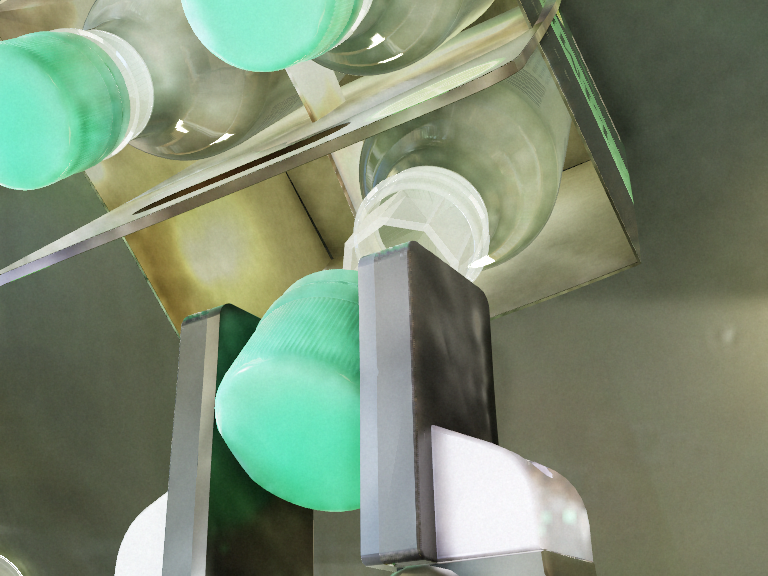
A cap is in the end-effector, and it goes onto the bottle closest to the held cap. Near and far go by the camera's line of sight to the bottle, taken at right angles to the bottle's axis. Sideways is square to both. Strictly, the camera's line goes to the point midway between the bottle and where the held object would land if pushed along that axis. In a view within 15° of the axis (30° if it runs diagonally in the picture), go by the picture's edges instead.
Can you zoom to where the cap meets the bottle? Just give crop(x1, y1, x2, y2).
crop(190, 160, 520, 490)
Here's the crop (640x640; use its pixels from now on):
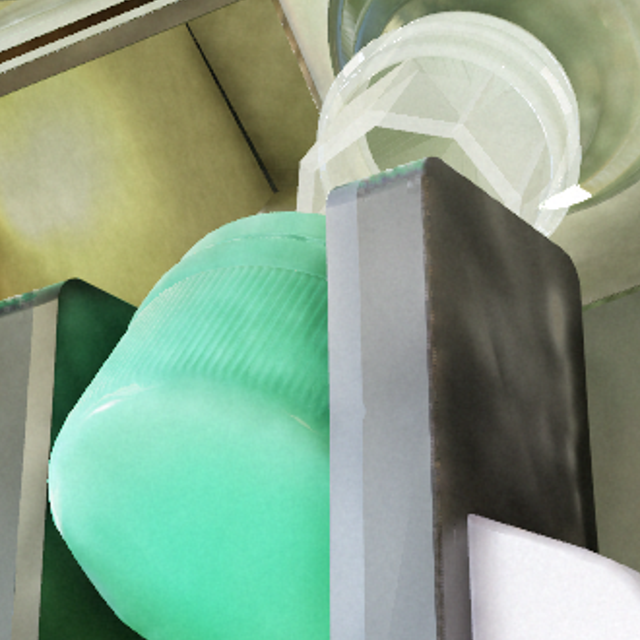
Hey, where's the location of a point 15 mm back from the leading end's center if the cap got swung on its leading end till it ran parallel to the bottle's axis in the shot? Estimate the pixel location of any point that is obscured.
(267, 454)
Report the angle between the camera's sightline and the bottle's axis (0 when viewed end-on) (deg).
24
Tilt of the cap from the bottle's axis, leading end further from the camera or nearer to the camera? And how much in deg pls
12 degrees nearer
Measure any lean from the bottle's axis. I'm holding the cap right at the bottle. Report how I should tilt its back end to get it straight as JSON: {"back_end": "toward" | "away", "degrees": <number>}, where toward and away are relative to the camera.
{"back_end": "toward", "degrees": 12}
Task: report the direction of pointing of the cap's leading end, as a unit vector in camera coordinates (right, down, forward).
[0.29, -0.53, 0.80]
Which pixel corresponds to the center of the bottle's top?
(403, 222)
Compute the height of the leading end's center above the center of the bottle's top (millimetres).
27.9
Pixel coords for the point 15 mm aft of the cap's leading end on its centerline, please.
(253, 488)
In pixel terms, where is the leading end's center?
(324, 358)
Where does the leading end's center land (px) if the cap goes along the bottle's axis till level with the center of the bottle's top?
(403, 224)
